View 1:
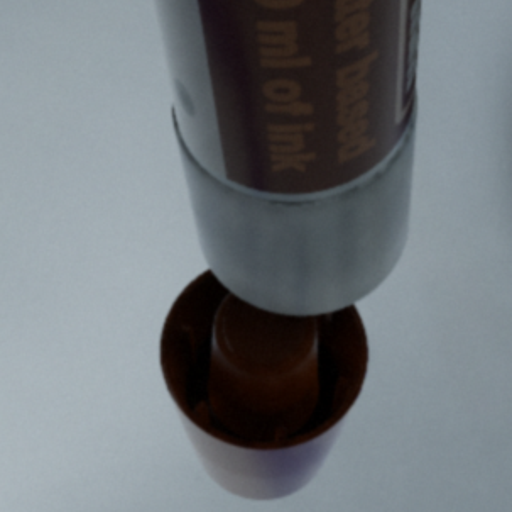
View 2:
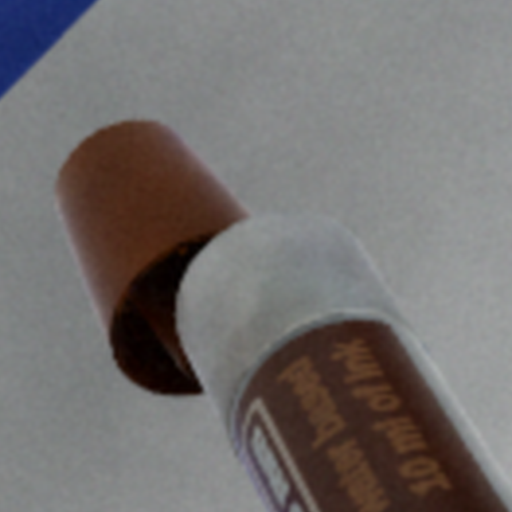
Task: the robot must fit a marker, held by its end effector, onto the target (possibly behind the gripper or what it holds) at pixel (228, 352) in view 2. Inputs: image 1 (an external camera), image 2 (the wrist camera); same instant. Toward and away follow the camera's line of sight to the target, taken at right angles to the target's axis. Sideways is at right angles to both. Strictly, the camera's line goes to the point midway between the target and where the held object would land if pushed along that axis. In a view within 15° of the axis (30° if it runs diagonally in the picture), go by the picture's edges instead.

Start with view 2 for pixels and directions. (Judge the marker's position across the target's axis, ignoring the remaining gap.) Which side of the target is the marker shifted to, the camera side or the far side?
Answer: The camera side, 6.0 mm.

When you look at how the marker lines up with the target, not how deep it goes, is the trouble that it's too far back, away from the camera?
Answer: No

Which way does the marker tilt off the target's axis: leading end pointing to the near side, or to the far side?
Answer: far side

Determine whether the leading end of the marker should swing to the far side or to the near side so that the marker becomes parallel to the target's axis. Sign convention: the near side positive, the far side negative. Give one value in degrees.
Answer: +6

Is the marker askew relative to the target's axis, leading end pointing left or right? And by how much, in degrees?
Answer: 2 degrees right

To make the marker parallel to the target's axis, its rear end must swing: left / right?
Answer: right
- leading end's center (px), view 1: (303, 222)
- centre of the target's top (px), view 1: (265, 324)
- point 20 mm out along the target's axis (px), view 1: (268, 205)
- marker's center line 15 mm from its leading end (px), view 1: (295, 108)
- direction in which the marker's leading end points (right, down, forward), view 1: [0.02, 0.31, 0.95]
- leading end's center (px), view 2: (272, 295)
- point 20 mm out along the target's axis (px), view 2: (316, 497)
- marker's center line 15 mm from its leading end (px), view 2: (328, 394)
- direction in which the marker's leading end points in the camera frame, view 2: [-0.29, -0.45, 0.85]
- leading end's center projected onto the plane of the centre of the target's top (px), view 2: (258, 275)
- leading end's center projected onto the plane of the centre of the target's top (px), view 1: (301, 240)
